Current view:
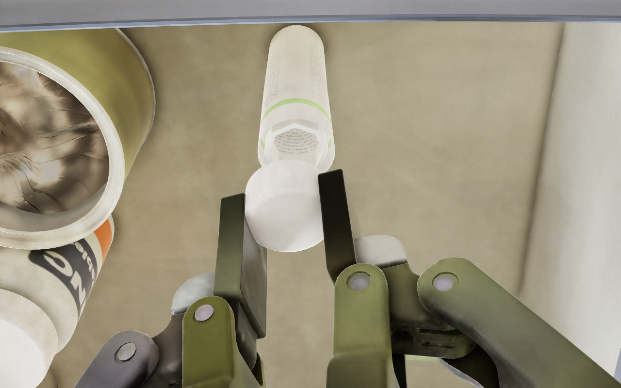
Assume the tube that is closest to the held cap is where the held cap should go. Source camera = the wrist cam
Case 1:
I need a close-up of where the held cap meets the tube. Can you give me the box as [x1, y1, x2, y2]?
[210, 80, 370, 240]
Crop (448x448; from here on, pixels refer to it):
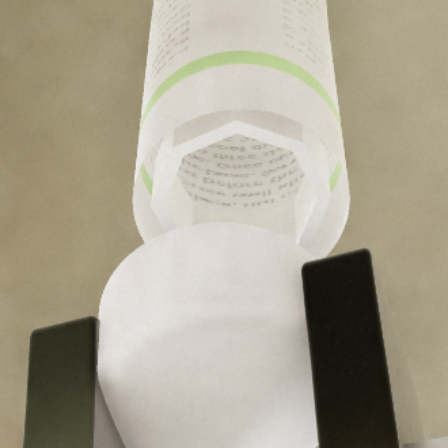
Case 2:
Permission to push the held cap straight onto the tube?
No. Swing the held cap's rear end 2° left and 5° toward the camera, pivoting on its leading end. Shift the held cap 2.1 mm right and 5.5 mm toward the camera. Then push it straight on.
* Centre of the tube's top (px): [241, 202]
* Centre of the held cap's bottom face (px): [218, 316]
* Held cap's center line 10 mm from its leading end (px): [220, 375]
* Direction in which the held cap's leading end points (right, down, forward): [-0.05, -0.59, 0.80]
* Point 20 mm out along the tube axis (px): [239, 295]
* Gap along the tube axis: 15.0 mm
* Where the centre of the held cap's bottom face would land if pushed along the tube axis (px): [220, 246]
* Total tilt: 5°
